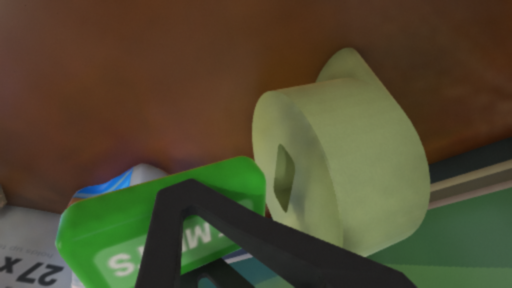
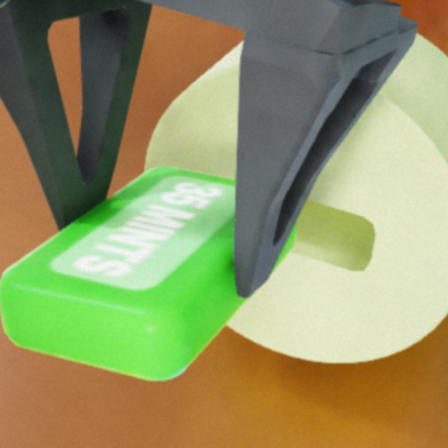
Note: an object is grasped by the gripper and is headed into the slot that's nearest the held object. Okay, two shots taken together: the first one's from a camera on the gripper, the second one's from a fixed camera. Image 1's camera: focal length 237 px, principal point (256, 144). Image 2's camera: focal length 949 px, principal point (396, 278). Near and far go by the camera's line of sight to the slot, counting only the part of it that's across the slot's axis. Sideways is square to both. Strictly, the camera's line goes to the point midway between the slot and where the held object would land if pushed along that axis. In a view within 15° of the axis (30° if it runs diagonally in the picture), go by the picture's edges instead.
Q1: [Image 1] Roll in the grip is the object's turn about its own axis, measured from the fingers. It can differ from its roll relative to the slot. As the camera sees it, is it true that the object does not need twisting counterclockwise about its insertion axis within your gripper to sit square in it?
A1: Yes
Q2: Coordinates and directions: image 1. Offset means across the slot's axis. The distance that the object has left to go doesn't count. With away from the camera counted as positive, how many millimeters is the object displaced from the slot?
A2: -23.5 mm
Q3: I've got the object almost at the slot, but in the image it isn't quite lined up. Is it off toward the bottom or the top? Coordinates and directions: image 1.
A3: bottom
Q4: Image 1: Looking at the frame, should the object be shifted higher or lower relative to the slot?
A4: Higher
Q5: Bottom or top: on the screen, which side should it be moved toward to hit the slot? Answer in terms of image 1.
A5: top
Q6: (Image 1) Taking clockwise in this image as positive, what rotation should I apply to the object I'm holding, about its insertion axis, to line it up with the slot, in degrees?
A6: +7°
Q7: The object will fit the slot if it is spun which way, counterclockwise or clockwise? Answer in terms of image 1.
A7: clockwise
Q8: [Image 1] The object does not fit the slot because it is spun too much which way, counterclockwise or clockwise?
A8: counterclockwise
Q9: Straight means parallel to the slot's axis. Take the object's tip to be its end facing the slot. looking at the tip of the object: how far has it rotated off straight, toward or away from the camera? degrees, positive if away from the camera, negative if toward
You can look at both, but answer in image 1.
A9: +5°
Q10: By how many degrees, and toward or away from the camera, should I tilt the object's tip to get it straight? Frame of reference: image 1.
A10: 5 degrees, toward the camera.
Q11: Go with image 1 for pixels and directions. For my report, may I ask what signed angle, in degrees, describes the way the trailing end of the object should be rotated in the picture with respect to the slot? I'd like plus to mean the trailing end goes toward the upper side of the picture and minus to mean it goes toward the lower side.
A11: +2°
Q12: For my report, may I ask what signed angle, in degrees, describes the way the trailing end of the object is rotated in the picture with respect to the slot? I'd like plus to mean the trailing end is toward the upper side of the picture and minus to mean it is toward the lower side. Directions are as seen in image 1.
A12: -2°
